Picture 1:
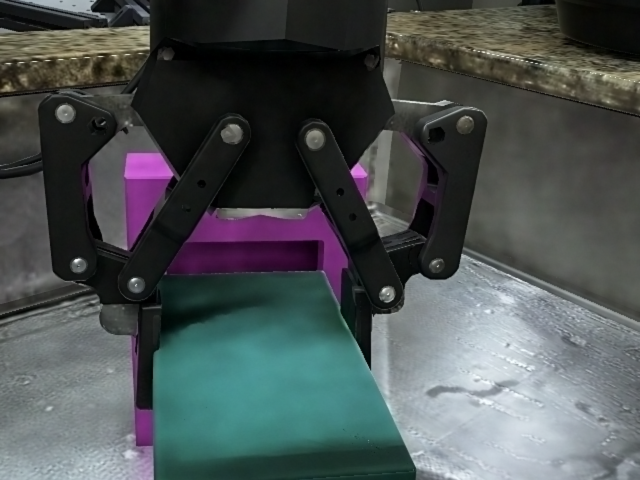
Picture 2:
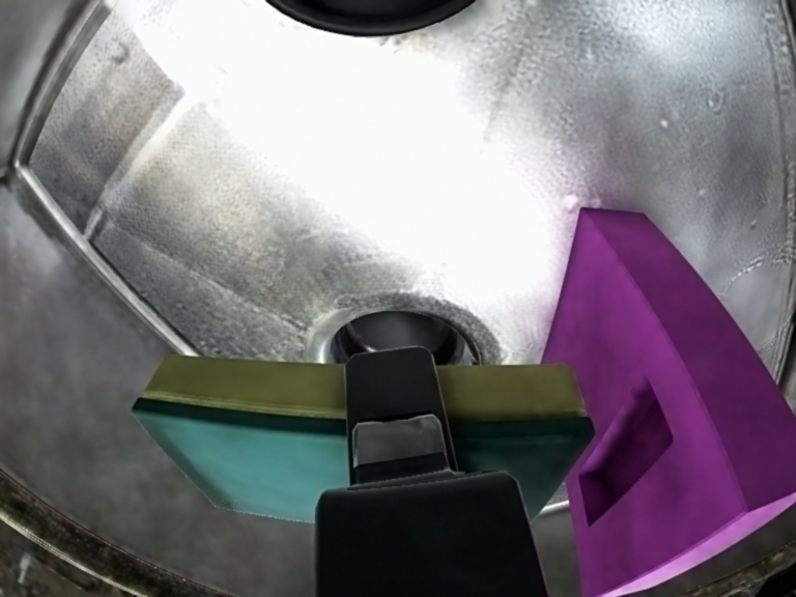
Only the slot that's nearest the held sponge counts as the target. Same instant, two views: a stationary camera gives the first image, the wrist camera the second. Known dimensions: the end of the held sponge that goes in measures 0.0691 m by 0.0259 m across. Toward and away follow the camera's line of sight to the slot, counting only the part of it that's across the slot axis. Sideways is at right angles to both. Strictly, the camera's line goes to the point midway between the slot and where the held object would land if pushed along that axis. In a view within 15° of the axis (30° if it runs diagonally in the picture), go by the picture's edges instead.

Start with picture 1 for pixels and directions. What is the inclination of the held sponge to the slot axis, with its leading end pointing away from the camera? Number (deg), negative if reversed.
1

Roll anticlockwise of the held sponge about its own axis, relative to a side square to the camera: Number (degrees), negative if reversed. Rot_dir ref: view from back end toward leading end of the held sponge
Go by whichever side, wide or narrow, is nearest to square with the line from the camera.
-11

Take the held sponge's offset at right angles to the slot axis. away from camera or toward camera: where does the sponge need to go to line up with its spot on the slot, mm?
toward camera, 0.8 mm

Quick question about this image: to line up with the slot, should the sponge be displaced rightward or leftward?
It should be displaced rightward.

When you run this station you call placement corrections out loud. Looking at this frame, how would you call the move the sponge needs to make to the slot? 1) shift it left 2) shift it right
2

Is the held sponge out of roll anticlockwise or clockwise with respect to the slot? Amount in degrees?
0°

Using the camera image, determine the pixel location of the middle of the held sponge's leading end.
(241,299)

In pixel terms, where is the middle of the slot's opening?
(246,268)

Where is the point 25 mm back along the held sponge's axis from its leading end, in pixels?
(247,328)

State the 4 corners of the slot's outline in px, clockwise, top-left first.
(165,242), (325,239), (321,292), (166,298)

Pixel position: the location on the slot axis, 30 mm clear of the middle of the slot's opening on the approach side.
(254,299)

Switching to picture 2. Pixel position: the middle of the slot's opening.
(615,462)

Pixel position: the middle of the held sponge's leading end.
(552,457)

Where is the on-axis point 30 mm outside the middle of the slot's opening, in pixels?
(536,469)

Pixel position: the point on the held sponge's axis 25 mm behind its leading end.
(478,461)

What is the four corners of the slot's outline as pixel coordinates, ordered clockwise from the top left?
(643,368), (674,440), (588,529), (577,473)

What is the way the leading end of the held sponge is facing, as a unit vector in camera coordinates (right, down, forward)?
[1.00, 0.00, -0.07]

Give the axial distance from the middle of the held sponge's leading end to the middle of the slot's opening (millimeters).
25.3

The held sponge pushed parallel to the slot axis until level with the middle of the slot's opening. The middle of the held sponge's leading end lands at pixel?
(619,450)

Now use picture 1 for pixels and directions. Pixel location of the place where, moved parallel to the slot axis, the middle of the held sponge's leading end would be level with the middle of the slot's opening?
(235,272)
